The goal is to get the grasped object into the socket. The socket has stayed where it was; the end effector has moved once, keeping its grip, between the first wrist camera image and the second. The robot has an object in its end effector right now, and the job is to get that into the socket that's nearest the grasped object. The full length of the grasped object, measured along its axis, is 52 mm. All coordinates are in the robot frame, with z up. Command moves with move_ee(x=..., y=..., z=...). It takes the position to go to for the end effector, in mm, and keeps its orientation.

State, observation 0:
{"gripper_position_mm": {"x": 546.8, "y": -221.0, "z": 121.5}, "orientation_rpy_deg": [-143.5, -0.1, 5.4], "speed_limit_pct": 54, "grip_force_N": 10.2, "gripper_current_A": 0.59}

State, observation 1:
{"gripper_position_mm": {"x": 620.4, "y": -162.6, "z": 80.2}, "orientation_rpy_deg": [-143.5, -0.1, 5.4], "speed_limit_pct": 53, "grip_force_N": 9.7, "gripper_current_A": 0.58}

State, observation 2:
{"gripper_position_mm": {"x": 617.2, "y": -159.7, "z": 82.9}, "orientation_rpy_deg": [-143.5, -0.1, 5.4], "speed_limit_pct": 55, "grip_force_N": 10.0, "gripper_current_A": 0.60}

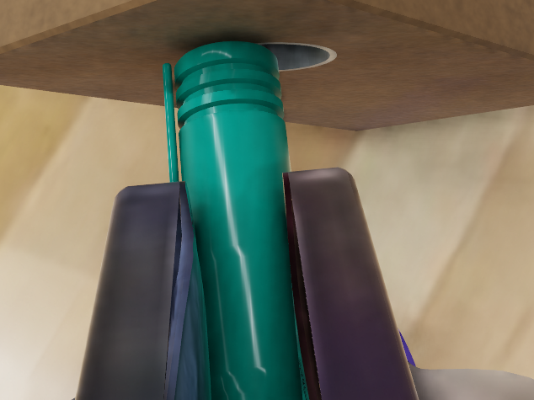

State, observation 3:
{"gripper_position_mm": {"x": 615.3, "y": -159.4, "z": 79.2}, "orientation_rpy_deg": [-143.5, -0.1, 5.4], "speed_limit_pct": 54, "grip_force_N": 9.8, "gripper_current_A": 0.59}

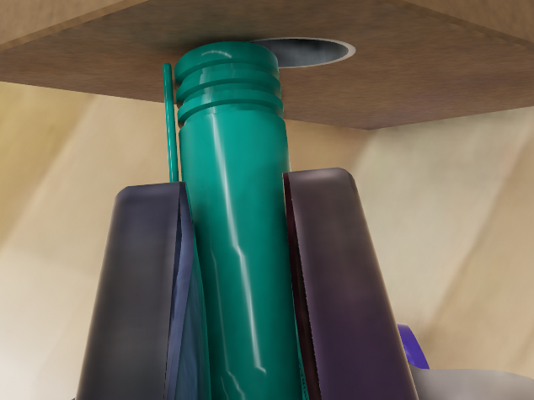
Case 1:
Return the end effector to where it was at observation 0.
move_ee(x=546.8, y=-221.0, z=121.5)
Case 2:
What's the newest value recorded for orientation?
[-143.5, -0.1, 5.4]
